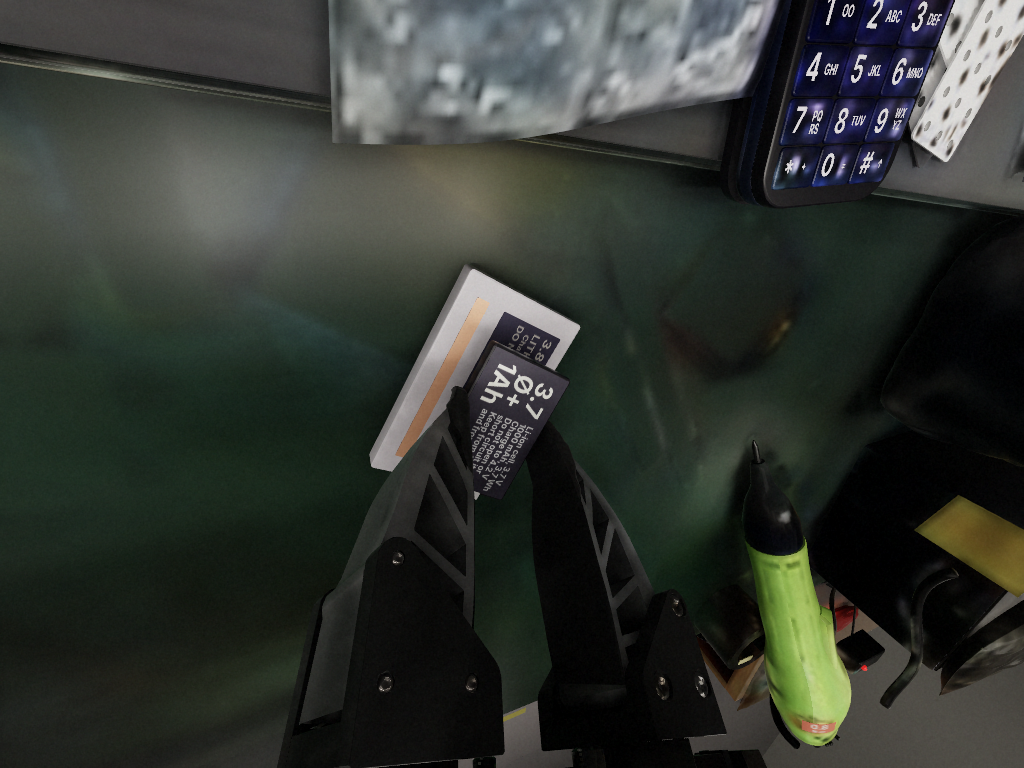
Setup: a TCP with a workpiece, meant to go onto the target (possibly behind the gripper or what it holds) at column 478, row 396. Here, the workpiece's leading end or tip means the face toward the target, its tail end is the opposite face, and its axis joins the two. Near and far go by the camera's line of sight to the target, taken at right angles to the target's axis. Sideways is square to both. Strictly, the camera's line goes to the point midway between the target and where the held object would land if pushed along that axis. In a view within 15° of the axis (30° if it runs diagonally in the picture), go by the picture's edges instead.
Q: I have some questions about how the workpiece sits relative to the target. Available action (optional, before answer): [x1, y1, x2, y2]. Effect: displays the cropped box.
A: [230, 170, 690, 630]
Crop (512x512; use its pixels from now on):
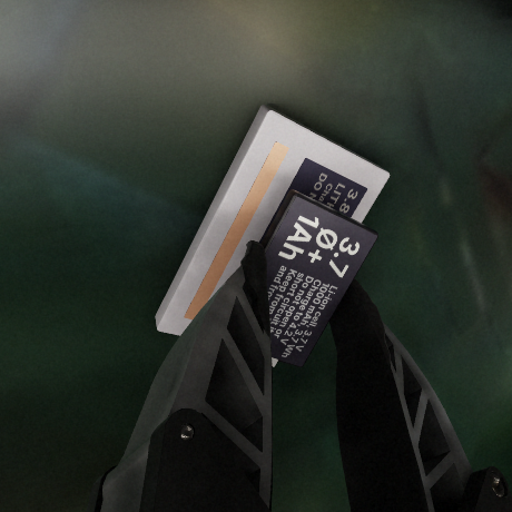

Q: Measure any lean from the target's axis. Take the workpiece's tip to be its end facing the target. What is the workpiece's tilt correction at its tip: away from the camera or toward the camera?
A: The tip needs 7° toward the camera.

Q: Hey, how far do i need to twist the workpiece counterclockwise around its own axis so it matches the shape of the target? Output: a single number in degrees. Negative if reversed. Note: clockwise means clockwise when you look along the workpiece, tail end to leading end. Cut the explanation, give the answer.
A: 1

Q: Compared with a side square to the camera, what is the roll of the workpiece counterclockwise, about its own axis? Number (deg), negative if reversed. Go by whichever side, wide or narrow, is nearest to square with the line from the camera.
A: 31
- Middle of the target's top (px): (276,251)
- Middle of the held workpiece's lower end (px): (294,280)
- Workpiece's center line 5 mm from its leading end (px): (299,288)
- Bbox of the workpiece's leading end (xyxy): [211, 187, 374, 360]
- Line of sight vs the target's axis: 34°
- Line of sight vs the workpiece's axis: 31°
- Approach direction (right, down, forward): [-0.36, -0.45, 0.82]
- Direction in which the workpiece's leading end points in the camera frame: [-0.33, -0.35, 0.88]
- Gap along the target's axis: 19 mm
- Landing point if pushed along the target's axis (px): (276,252)
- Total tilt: 7°
